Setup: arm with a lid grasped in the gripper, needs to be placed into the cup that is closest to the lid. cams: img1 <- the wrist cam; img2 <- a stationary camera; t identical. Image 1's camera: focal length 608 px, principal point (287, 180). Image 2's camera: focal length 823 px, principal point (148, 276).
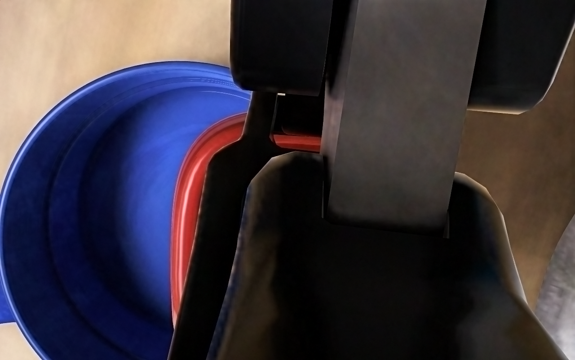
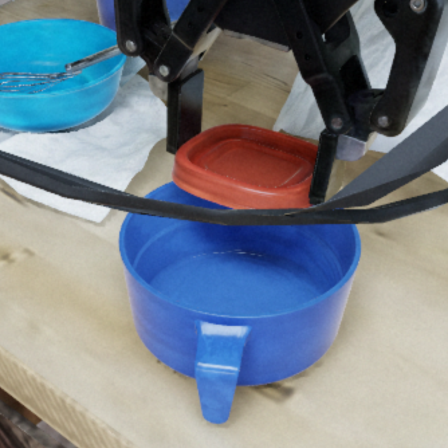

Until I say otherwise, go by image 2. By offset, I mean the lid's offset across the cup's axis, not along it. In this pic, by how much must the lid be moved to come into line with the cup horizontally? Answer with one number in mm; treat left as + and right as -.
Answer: +6 mm

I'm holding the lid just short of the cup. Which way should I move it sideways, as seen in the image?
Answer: Left.

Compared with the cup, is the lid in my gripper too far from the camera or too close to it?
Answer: It's too far from the camera.

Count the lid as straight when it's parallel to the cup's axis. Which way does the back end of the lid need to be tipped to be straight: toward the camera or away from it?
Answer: The back end needs to be tipped toward the camera.

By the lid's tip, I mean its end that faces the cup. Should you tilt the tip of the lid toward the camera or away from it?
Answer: away

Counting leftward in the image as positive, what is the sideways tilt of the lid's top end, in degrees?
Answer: -5°

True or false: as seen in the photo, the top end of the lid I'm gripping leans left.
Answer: False

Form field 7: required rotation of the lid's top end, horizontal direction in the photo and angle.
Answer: Left, 5°
